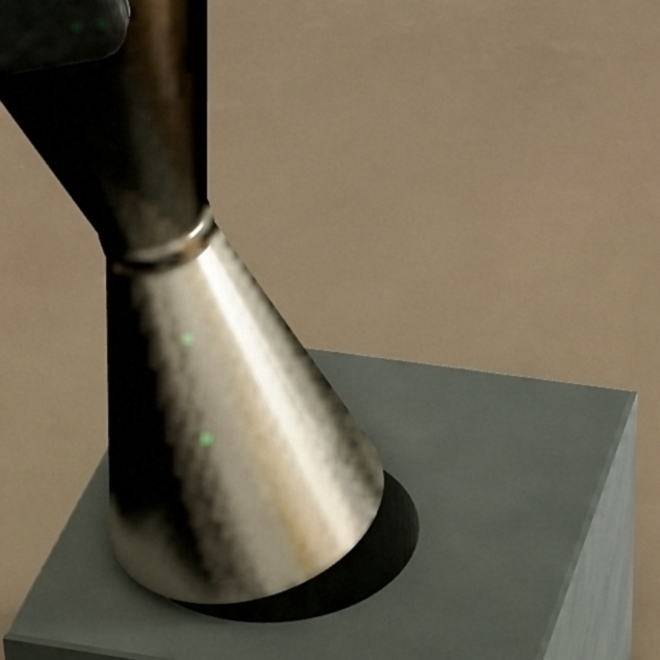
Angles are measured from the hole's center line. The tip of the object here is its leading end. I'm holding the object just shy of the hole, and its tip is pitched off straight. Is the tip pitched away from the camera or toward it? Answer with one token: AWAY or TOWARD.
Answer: AWAY
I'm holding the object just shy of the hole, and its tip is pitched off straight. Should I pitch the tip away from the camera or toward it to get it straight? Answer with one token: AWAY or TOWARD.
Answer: TOWARD
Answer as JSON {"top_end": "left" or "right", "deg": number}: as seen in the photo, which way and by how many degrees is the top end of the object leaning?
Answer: {"top_end": "left", "deg": 11}
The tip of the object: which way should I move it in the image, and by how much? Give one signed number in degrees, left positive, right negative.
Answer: 11°
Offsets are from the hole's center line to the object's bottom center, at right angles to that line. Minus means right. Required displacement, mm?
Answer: -3 mm
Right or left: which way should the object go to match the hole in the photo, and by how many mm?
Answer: Right, 3 mm
